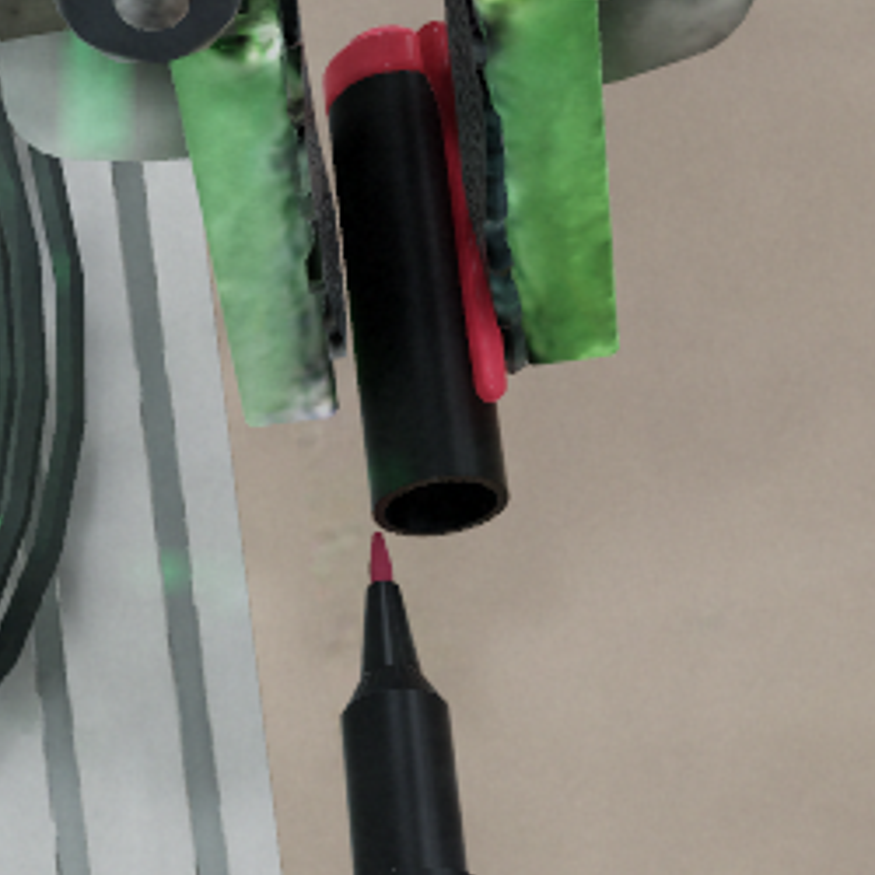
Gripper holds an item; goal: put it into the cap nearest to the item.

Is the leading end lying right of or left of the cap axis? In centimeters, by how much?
0.52 cm left

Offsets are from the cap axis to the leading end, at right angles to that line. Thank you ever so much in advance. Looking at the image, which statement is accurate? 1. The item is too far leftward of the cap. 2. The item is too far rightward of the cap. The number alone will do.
1

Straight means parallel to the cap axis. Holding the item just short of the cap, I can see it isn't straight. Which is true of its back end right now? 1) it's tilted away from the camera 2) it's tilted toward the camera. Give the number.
2

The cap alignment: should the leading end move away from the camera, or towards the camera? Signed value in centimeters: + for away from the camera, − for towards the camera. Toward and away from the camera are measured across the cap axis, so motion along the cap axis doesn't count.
-0.22

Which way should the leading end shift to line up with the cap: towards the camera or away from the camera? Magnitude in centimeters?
0.22 cm towards
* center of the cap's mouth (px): (440, 507)
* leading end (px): (377, 532)
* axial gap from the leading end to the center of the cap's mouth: 0.03 cm
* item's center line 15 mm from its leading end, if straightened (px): (399, 713)
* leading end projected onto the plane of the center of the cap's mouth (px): (376, 528)
